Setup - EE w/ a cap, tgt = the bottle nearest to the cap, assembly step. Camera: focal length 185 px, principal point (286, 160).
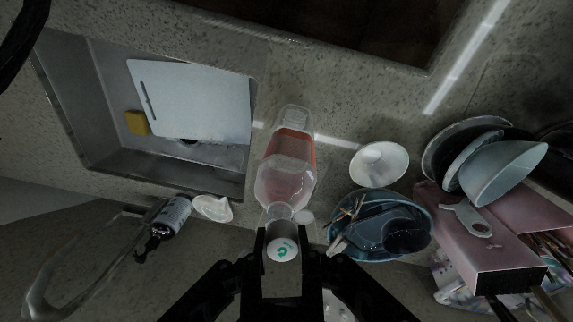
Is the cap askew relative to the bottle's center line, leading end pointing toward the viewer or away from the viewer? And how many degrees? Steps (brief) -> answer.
If it were straight, the cap would be seen about 55° from end-on
It's seen about 41° from end-on
Its rear end leans 55 - 41 = 14° toward the viewer, so its leading end points away from the viewer
So: Away, 14°
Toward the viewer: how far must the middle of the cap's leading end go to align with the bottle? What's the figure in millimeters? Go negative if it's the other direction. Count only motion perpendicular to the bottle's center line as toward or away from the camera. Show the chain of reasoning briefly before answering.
Leading end at (281, 232), bottle at (277, 227)
Gap along the axis ≈ 5.5 mm
Pushed straight on, it lands at (282, 227)
Its miss has a component of 0.7 px toward the viewer
Scale that way ≈ 0.59 px/mm
Offset = 0.7 / 0.59 = 1.2 mm
So: -1.2
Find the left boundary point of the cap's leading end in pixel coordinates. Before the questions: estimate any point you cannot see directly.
(265, 231)
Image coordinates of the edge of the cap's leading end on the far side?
(280, 244)
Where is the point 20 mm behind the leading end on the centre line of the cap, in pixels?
(281, 247)
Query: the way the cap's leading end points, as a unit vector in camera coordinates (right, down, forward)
[-0.03, -0.34, 0.94]
